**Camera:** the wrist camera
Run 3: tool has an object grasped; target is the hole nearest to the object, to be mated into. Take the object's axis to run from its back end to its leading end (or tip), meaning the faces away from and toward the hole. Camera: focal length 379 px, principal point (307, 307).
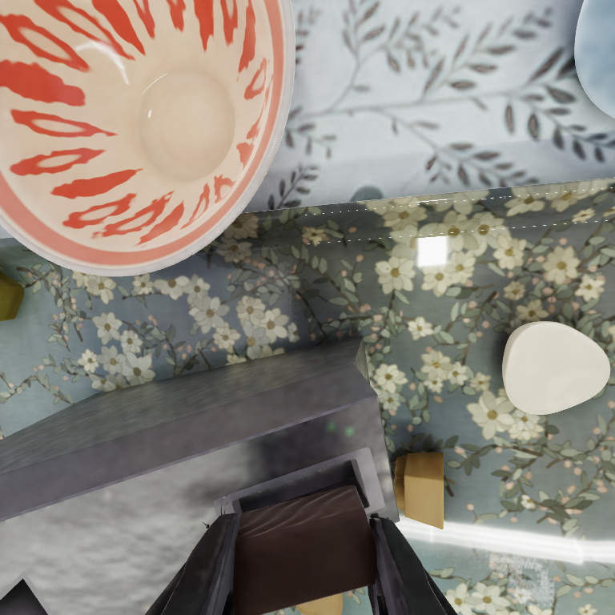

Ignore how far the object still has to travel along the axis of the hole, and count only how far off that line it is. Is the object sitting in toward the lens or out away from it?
out

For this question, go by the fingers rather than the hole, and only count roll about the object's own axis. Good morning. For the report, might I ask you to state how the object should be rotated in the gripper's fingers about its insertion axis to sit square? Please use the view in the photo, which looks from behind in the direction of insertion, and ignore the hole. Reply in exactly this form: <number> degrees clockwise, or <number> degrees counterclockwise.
16 degrees clockwise

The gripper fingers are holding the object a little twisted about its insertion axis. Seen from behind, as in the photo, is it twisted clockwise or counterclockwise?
Counterclockwise

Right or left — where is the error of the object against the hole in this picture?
Left

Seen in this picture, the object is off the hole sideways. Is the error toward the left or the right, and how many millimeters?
Toward the left, 1 mm

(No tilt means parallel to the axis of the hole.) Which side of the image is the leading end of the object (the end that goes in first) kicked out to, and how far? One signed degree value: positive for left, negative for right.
-6°

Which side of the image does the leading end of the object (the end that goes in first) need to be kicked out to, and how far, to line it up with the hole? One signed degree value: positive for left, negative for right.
6°

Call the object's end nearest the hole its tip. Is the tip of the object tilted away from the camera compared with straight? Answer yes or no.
yes

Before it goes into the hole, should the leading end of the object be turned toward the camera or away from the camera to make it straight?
toward

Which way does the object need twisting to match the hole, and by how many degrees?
Counterclockwise, 2°

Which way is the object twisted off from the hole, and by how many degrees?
Clockwise, 2°
